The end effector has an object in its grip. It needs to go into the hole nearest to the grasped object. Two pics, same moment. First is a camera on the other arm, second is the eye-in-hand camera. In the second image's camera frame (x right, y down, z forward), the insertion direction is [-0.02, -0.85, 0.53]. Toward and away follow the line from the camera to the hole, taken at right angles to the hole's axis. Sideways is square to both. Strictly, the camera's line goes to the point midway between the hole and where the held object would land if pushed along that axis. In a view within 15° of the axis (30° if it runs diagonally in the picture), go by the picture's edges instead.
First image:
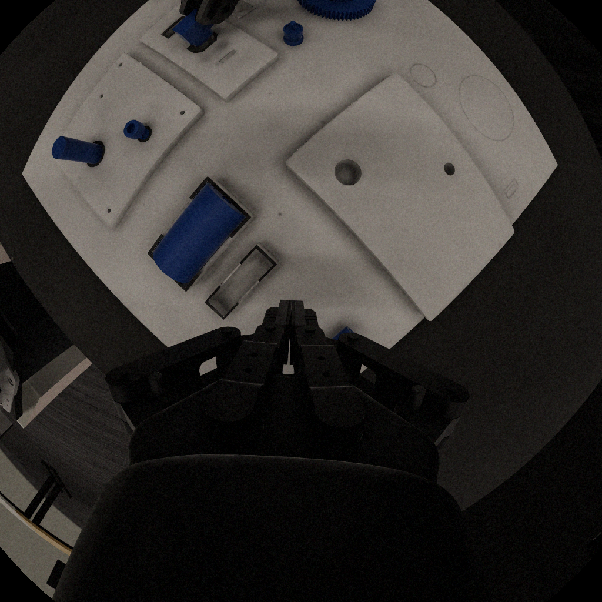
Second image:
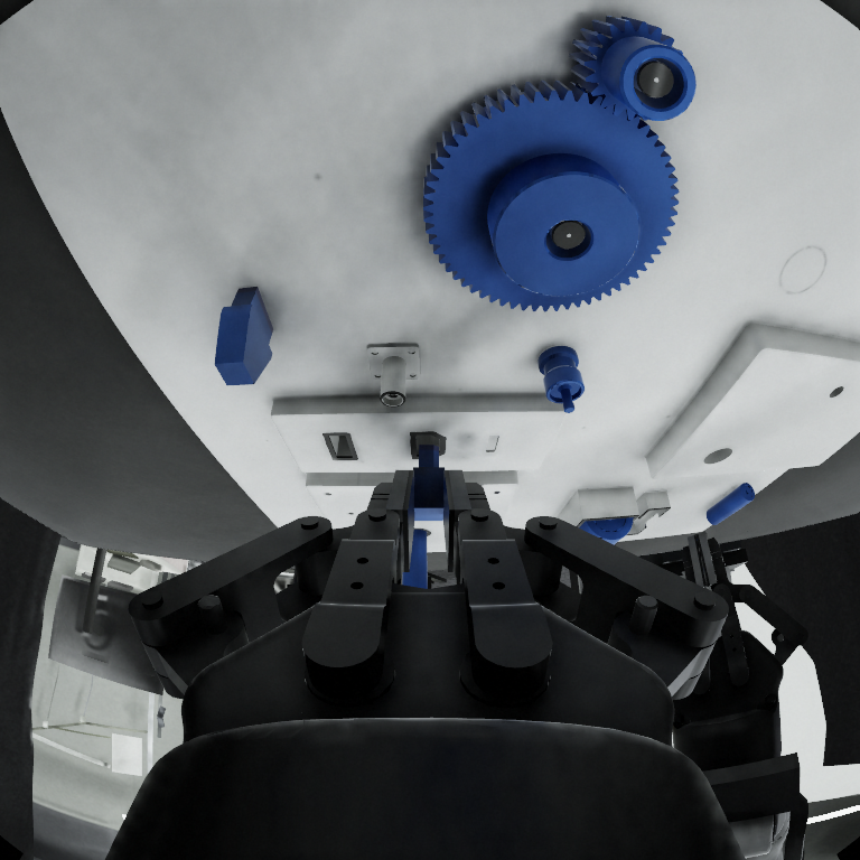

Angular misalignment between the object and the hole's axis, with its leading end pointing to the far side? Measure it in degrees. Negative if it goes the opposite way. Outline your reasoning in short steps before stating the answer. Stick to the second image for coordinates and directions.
If it were straight, the object would be seen about 61° from end-on
It's seen about 68° from end-on
Its tail end leans 68 - 61 = 7° to the far side, so its leading end points to the near side
=> -7
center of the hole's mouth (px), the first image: (203, 42)
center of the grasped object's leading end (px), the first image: (203, 38)
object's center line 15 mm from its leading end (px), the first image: (195, 29)
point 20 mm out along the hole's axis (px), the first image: (194, 28)
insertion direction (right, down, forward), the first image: [-0.01, -0.31, 0.95]
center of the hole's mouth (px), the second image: (428, 446)
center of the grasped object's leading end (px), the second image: (428, 452)
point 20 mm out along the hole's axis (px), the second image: (428, 489)
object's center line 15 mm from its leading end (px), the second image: (428, 487)
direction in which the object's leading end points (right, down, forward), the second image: [0.00, -0.90, 0.43]
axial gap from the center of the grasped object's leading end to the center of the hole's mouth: 4.0 mm
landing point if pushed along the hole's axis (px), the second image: (428, 444)
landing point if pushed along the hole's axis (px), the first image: (205, 41)
